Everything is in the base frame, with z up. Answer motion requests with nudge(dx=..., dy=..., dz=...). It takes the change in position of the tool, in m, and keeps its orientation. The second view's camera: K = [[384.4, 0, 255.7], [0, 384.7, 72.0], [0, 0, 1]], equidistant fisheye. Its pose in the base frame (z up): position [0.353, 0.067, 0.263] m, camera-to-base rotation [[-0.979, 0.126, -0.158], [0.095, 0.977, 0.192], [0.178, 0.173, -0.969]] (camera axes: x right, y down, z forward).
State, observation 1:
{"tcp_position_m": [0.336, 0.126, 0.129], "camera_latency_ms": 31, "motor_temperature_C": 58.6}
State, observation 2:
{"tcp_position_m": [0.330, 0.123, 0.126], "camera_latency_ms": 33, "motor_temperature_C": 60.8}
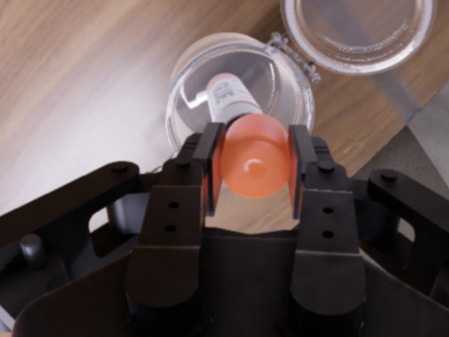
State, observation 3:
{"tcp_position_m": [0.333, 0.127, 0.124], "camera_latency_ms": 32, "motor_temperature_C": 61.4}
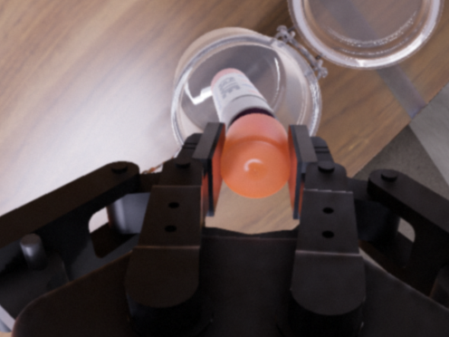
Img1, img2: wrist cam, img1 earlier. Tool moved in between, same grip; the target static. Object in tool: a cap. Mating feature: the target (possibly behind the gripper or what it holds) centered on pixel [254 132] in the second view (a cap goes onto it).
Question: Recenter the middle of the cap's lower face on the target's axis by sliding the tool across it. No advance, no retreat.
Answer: nudge(dx=0.000, dy=-0.002, dz=0.000)

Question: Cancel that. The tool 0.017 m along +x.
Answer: nudge(dx=0.017, dy=0.000, dz=0.000)
